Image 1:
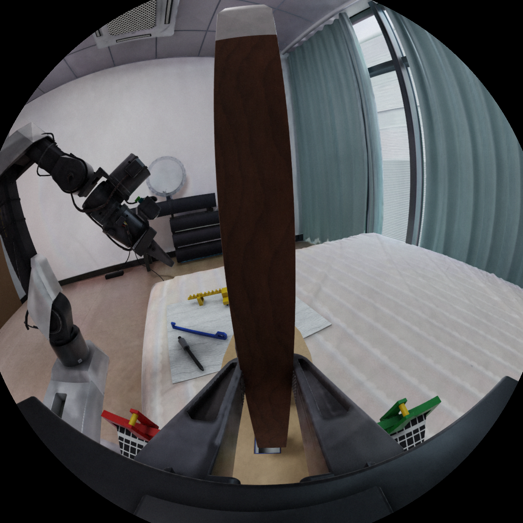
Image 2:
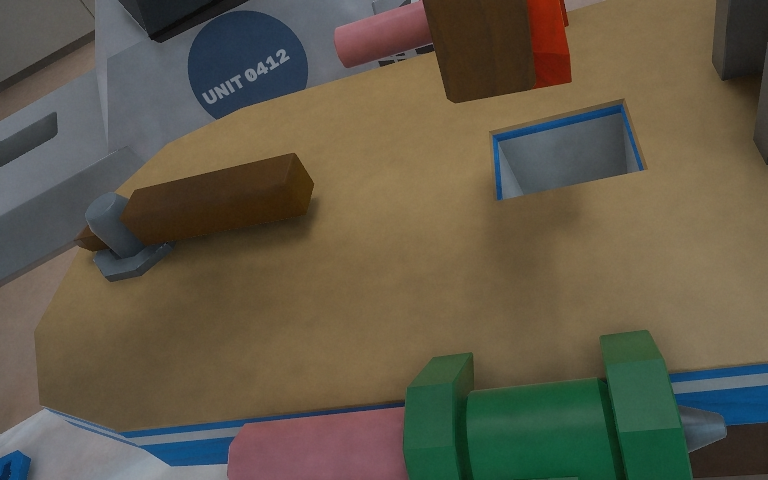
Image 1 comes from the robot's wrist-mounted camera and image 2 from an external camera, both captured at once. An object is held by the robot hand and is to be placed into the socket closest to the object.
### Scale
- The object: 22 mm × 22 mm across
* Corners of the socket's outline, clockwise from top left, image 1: [254, 425], [279, 425], [281, 453], [253, 453]
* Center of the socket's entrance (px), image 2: [560, 148]
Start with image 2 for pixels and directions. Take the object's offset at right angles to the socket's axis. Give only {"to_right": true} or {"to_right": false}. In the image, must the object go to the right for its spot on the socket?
{"to_right": true}
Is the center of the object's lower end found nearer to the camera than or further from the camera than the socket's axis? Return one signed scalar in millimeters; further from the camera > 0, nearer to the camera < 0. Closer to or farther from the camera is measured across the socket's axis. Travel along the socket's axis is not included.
-5.0
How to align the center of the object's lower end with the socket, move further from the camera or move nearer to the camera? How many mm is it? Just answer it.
5.0 mm further
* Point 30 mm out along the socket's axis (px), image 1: [265, 430]
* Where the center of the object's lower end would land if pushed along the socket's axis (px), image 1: [273, 445]
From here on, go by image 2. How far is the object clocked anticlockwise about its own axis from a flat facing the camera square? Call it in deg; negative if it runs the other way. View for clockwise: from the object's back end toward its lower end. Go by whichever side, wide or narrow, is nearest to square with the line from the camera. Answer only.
-2.4
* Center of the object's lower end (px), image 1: [272, 437]
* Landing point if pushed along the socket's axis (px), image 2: [534, 170]
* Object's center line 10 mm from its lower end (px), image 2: [500, 16]
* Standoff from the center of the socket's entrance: 28.5 mm
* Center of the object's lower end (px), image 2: [507, 63]
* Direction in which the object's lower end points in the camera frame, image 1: [0.06, 0.96, 0.29]
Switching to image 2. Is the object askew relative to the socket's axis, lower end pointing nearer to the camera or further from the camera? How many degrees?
1.0° further
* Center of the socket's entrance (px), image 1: [267, 439]
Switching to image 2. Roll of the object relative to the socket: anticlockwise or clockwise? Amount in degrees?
1.3° clockwise
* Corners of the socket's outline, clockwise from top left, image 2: [489, 131], [623, 99], [646, 168], [494, 200]
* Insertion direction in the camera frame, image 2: [0.35, 0.64, 0.68]
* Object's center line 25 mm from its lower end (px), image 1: [271, 425]
